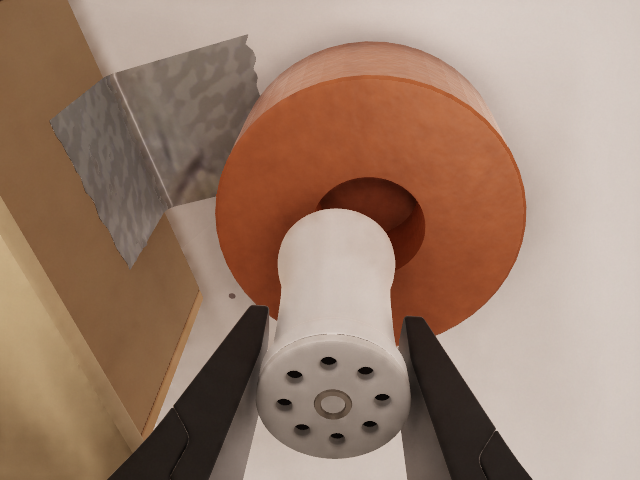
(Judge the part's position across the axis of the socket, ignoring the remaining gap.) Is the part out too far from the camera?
Yes

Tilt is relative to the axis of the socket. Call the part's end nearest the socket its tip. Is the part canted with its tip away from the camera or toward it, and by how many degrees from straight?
Tip away from the camera, 2°

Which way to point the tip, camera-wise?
Toward the camera.

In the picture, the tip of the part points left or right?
left

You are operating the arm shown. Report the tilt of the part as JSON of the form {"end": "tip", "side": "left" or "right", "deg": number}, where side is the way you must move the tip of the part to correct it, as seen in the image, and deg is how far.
{"end": "tip", "side": "right", "deg": 2}

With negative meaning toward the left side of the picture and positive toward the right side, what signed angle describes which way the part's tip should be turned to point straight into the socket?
+2°

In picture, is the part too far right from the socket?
No
